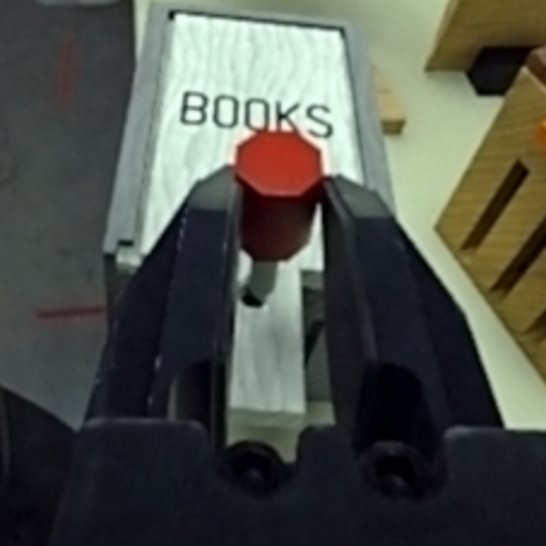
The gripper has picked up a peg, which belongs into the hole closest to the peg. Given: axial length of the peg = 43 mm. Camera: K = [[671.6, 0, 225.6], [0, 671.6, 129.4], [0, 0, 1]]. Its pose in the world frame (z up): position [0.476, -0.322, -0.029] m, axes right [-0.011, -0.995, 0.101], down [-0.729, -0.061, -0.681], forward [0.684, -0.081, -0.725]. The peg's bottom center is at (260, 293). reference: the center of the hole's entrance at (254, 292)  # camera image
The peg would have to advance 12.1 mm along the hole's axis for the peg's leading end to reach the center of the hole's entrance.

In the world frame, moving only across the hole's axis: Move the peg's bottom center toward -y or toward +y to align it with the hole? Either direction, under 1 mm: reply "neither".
neither
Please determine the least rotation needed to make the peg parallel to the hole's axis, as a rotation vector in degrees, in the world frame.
[4, -1, 0]
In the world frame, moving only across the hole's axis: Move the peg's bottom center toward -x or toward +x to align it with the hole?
+x
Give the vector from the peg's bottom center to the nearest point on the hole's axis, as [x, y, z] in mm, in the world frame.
[6.9, -0.6, 0.0]
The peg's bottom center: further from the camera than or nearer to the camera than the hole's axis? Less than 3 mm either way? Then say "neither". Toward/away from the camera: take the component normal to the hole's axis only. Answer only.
Nearer
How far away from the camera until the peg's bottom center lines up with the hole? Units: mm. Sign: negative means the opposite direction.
7
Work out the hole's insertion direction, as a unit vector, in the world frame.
[0.00, 0.00, -1.00]
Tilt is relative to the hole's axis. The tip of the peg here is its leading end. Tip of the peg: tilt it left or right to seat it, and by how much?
Left by 4°
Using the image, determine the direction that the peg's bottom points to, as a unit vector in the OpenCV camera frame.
[-0.04, 0.70, 0.72]
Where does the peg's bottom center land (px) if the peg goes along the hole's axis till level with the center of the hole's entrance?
(253, 319)
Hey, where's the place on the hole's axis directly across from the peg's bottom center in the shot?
(261, 265)
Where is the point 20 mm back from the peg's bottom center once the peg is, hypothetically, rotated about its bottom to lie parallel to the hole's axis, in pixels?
(275, 240)
